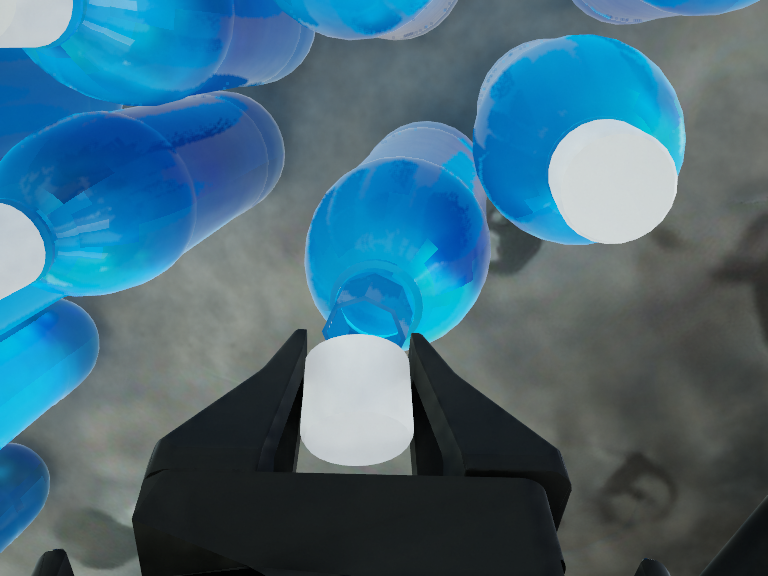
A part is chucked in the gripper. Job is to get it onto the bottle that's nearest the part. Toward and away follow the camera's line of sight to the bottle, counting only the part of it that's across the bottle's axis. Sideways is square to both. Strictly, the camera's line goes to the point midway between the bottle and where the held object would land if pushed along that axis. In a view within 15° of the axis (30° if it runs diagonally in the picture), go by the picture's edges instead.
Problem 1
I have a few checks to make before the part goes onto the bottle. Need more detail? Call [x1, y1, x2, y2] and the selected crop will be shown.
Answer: [230, 260, 470, 500]
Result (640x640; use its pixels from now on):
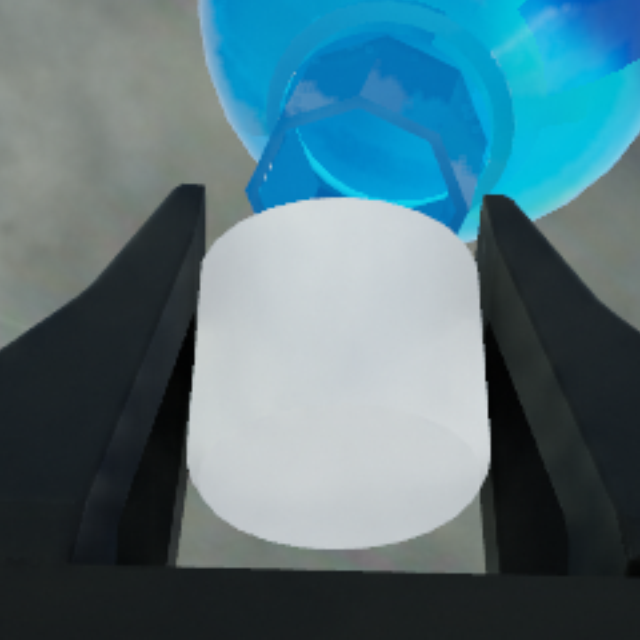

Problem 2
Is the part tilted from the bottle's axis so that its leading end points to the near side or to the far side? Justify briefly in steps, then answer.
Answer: Leading end at [338, 286]
20 mm back along its center line: [339, 445]
If it were straight, that would be at [303, 377]
The difference has a component of 63.3 px to the far side
At about 8.54 px/mm, that's 63.3 / 8.54 = 7.4 mm
Its back end leans asin(7.4 / 20) = 22° that way, so its leading end points to the near side
Final answer: Near side

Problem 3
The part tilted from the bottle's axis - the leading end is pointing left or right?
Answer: Left

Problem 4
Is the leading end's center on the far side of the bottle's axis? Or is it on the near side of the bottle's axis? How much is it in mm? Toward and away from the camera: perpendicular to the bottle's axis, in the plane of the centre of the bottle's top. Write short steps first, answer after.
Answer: Leading end at [338, 286], bottle at [356, 201]
Gap along the axis ≈ 8.3 mm
Pushed straight on, it lands at [351, 253]
Its miss has a component of 49.9 px to the far side
Scale that way ≈ 7.91 px/mm
Offset = 49.9 / 7.91 = 6.3 mm
Final answer: 6.3 mm to the far side

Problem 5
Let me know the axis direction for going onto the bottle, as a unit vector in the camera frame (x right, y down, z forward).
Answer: [0.14, -0.34, 0.93]

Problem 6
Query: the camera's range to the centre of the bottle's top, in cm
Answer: 20.1 cm

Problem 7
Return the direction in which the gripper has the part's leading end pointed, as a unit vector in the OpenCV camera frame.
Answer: [-0.03, -0.73, 0.68]
